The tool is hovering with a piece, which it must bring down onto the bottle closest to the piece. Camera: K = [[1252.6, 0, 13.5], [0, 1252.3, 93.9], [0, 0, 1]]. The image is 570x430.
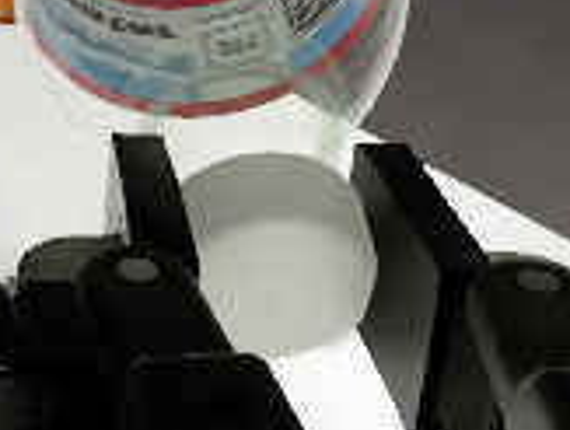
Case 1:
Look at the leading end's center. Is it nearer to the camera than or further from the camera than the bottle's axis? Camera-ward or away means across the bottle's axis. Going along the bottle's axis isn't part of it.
Further
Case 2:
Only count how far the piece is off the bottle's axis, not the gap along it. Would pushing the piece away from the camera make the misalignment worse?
Yes
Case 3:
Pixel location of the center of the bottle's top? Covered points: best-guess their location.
(240,146)
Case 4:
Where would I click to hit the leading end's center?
(257,231)
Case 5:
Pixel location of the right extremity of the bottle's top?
(344,126)
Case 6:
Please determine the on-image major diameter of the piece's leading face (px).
212
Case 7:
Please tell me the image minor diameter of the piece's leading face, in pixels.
150
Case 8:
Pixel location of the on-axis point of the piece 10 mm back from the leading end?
(269,287)
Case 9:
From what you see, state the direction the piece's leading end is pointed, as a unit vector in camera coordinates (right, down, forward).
[0.01, -0.61, 0.79]
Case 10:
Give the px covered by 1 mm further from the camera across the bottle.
5.4
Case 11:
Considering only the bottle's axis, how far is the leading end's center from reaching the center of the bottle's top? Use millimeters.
13 mm
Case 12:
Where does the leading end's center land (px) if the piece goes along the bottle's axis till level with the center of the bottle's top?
(244,164)
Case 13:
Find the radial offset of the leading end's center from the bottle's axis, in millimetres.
3
